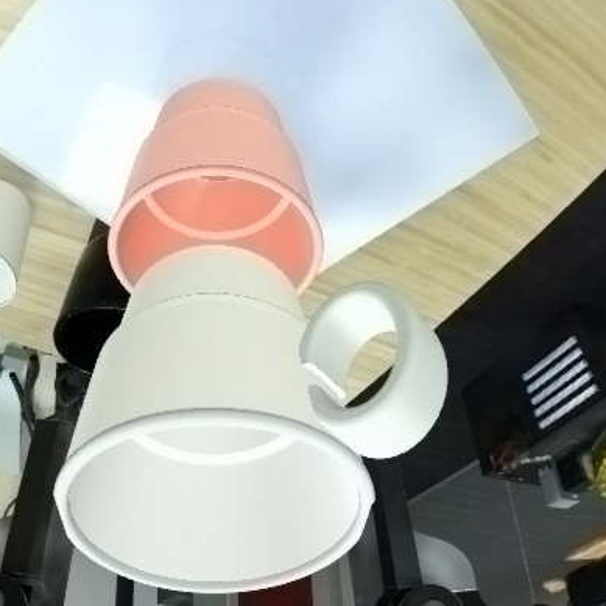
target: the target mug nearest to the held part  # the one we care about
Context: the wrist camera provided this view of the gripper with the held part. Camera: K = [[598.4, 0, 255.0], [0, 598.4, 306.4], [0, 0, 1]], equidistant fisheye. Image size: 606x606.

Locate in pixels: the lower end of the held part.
[214, 315]

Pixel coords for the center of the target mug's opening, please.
[215, 256]

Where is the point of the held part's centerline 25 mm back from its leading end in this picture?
[213, 378]

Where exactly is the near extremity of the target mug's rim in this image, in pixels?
[217, 176]

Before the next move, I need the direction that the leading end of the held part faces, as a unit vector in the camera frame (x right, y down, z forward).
[-0.05, -0.60, 0.80]

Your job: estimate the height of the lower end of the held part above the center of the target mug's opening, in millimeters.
18

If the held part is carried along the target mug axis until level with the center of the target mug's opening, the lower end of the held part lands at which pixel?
[215, 268]

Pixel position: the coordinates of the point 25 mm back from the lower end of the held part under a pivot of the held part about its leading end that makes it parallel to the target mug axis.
[213, 393]

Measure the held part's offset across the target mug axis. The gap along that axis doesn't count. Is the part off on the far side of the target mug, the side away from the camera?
Yes

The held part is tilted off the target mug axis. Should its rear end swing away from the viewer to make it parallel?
yes

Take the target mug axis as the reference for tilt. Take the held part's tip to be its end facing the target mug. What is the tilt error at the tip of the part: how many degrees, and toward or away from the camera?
12° away from the camera

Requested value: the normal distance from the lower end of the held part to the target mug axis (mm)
5
